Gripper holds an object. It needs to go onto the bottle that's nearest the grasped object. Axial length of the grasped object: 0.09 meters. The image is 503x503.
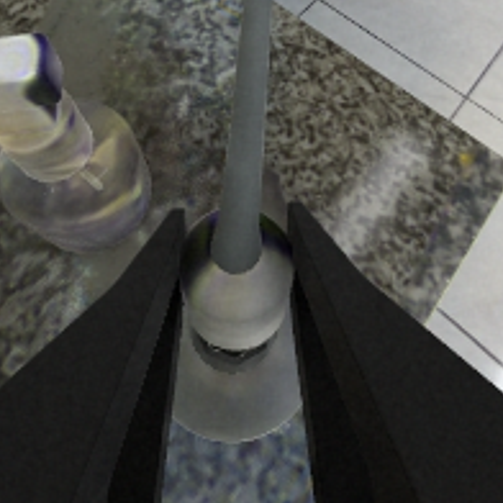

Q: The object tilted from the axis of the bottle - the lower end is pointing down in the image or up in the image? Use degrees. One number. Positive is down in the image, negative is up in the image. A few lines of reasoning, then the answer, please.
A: Lower end at (236, 291)
50 mm back along its center line: (236, 176)
If it were straight, that would be at (241, 252)
The difference has a component of 78.1 px up in the image
At about 6.42 px/mm, that's 78.1 / 6.42 = 12.2 mm
Its tail end leans asin(12.2 / 50) = 14° that way, so its lower end points down in the image
So: 14
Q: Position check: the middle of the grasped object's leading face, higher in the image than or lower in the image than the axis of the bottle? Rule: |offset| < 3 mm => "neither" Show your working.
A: Lower end at (236, 291), bottle at (234, 316)
Gap along the axis ≈ 4.0 mm
Pushed straight on, it lands at (236, 293)
Its miss has a component of 23.0 px up in the image
Scale that way ≈ 4.57 px/mm
Offset = 23.0 / 4.57 = 5.0 mm
So: higher
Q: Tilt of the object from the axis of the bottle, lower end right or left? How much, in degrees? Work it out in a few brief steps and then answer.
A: Lower end at (236, 291)
50 mm back along its center line: (236, 176)
If it were straight, that would be at (241, 252)
The difference has a component of 5.0 px left
At about 6.31 px/mm, that's 5.0 / 6.31 = 0.8 mm
Its tail end leans asin(0.8 / 50) = 1° that way, so its lower end points right
So: 1° right
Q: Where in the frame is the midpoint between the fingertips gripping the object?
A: (236, 225)
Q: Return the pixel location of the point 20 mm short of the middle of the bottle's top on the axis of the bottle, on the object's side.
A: (235, 309)
